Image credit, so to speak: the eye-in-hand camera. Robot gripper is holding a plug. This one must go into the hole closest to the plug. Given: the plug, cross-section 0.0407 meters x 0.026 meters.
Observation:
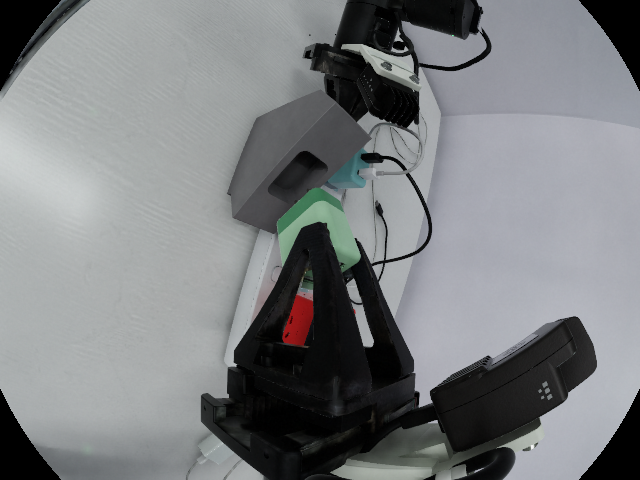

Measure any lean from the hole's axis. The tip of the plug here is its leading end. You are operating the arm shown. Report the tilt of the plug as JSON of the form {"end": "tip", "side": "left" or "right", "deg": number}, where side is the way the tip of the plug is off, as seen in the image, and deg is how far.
{"end": "tip", "side": "right", "deg": 6}
